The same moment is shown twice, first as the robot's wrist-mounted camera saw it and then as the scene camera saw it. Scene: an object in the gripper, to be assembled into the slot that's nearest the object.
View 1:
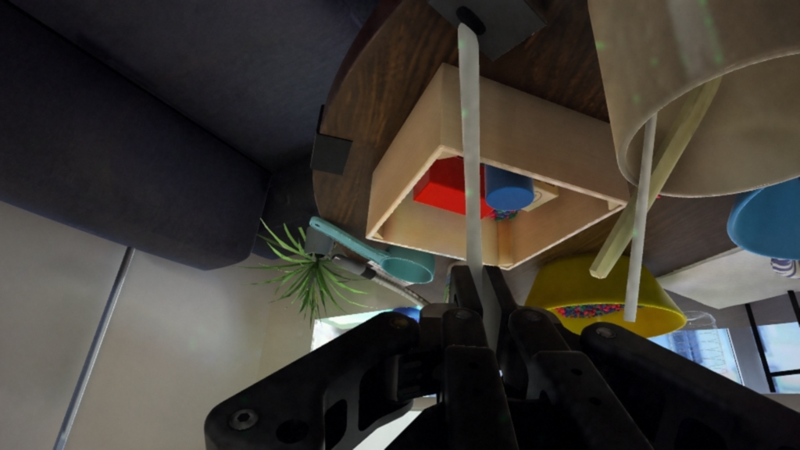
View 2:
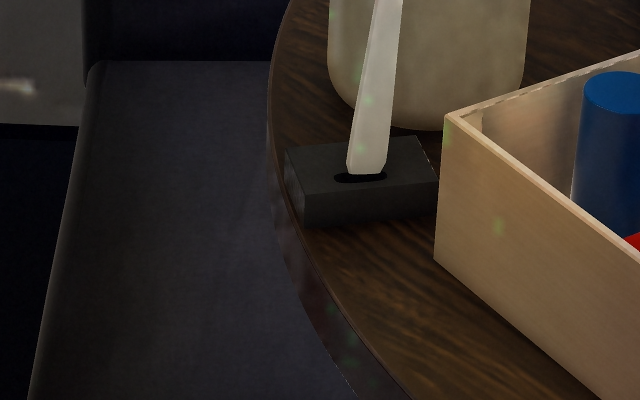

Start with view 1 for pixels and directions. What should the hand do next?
Swing the object's back end 4 degrees nearer to the camera, pivoting on its leading end. Shift the object 2 mm nearer to the camera. Then guide it straight in.
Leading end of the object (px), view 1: (468, 30)
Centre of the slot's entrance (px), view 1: (471, 21)
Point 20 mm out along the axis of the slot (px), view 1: (471, 50)
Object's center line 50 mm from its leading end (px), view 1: (470, 113)
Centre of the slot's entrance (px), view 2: (360, 176)
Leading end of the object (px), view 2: (364, 172)
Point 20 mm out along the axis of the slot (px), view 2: (363, 130)
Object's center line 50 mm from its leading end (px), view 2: (381, 54)
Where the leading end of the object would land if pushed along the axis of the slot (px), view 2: (364, 180)
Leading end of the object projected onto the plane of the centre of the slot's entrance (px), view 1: (468, 25)

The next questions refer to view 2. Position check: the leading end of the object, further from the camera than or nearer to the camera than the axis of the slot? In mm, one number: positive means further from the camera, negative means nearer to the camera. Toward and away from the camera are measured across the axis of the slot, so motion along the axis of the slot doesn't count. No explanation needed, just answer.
-2

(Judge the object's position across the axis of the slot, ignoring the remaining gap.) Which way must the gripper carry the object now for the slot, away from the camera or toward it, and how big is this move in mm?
Away from the camera, 2 mm.
